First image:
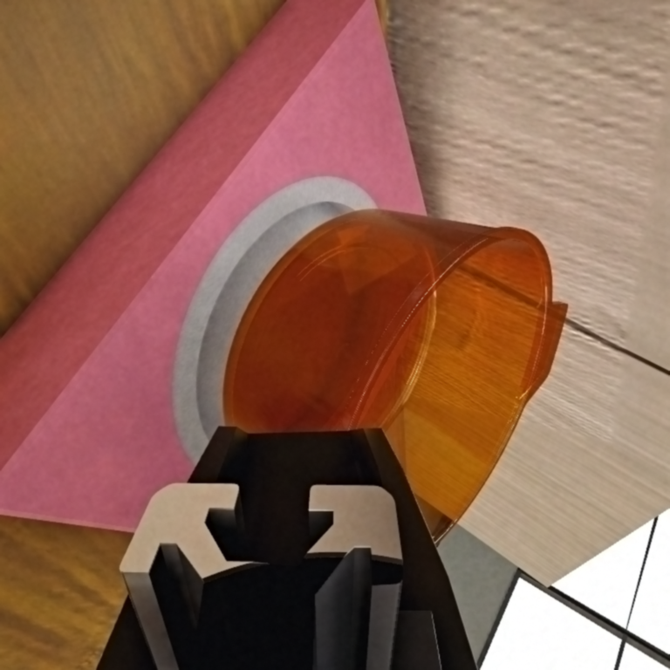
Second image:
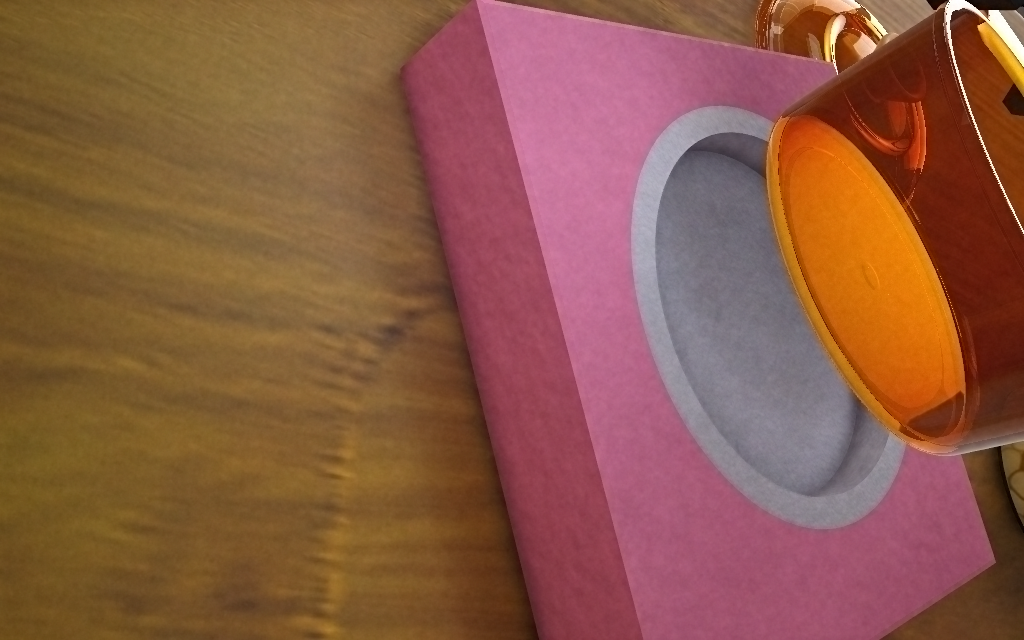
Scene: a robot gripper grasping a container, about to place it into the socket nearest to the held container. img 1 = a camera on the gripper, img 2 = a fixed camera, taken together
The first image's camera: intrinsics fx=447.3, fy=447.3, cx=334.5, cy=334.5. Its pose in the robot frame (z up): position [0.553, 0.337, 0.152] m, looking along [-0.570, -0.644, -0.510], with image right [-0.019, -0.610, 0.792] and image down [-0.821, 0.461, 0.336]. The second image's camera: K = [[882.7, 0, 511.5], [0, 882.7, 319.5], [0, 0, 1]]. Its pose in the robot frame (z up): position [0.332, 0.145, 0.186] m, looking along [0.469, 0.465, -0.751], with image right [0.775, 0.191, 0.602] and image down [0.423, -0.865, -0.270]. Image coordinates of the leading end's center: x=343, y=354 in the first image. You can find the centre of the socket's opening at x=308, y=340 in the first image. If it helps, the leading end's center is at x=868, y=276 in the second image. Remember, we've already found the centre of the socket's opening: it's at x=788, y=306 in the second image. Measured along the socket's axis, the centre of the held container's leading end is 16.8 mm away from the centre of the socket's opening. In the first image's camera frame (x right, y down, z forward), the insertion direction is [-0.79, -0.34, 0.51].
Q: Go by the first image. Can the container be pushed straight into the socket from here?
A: No. Swing the container's tail end 2.7° toward the top of the picture and 8.1° away from the viewer, pivoting on its leading end. Shift the container 6.7 mm away from the viewer. Then slide it straight in.
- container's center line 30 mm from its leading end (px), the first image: x=432, y=400
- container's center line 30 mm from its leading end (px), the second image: x=1013, y=216
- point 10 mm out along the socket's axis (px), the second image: x=826, y=293
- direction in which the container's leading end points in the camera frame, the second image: [-0.67, 0.36, 0.65]
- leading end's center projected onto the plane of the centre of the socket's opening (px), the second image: x=802, y=299
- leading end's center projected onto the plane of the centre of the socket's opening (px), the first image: x=298, y=334
